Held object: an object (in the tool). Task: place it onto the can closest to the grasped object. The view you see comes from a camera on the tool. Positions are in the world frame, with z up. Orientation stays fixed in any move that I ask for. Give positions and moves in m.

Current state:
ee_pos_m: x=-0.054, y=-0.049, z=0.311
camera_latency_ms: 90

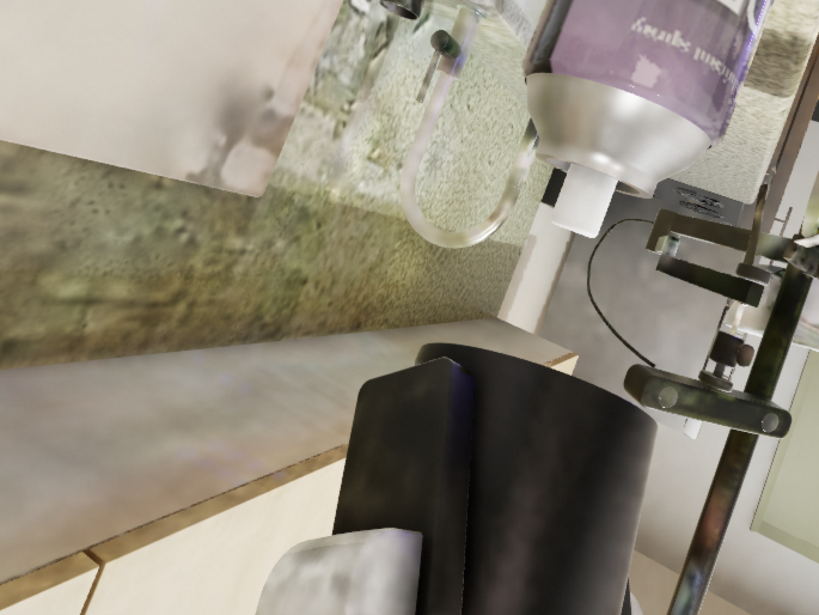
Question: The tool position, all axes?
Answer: x=-0.054, y=-0.049, z=0.311
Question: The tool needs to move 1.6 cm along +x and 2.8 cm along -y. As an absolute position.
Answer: x=-0.038, y=-0.077, z=0.311
